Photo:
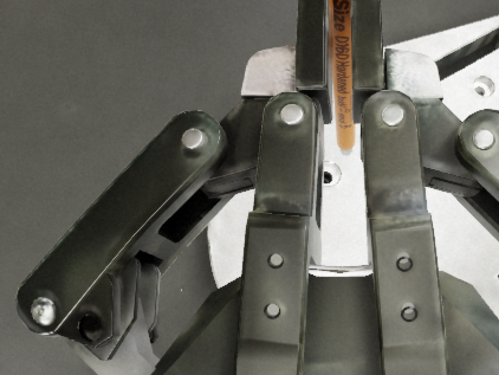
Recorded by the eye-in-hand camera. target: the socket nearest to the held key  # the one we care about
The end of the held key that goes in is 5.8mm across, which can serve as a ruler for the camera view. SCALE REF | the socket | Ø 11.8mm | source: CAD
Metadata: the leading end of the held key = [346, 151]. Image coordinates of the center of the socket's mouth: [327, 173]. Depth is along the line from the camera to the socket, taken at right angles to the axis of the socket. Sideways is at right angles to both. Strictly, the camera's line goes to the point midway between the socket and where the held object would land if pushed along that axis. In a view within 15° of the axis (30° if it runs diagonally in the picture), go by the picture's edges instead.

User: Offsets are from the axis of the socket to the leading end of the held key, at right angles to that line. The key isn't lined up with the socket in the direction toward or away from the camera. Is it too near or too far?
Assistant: Too far

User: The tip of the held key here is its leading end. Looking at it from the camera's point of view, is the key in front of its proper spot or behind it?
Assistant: behind

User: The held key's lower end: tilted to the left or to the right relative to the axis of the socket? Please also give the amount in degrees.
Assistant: Right, 9.6°

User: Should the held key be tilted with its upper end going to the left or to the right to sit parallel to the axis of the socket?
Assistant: Right
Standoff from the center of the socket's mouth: 30 mm
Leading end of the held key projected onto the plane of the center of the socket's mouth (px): [335, 173]
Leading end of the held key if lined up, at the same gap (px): [337, 152]
